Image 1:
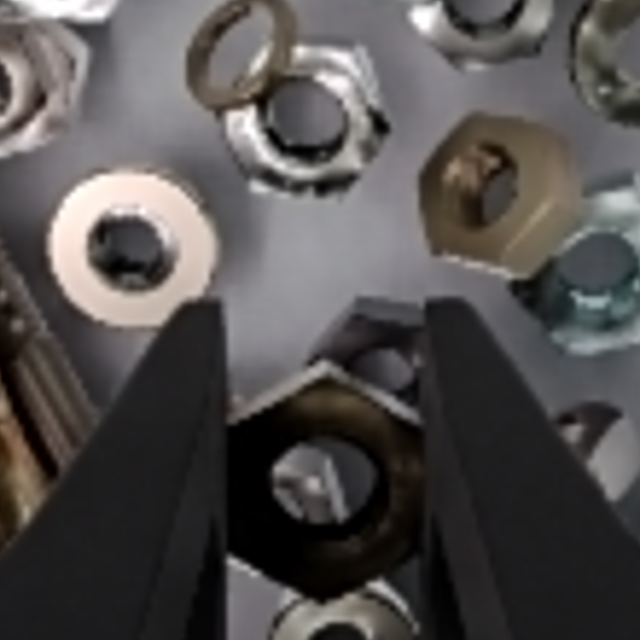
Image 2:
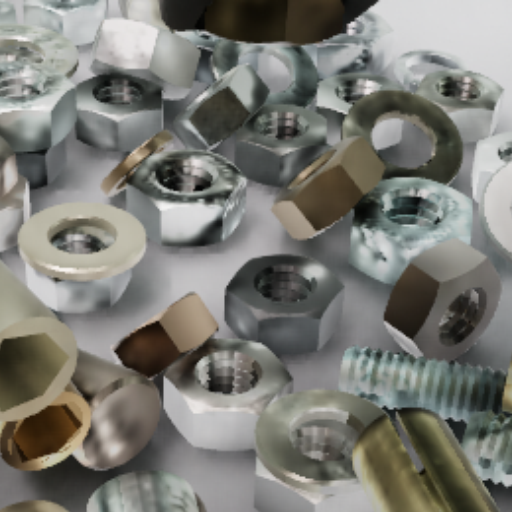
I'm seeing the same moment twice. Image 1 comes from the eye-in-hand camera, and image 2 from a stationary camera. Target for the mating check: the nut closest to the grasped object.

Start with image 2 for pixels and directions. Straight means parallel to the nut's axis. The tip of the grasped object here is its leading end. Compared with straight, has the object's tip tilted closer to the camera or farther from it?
Closer to the camera.

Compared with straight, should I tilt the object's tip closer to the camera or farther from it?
Farther from the camera.

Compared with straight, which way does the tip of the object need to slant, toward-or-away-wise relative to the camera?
Away from the camera

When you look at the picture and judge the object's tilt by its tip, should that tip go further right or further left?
The tip should go further right.

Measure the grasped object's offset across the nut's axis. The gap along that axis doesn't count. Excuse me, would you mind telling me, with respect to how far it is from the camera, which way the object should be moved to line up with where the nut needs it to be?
Nearer the camera

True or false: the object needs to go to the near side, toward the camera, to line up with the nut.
True

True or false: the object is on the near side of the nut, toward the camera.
False

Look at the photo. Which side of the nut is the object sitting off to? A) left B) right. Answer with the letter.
A

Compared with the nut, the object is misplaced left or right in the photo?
Left
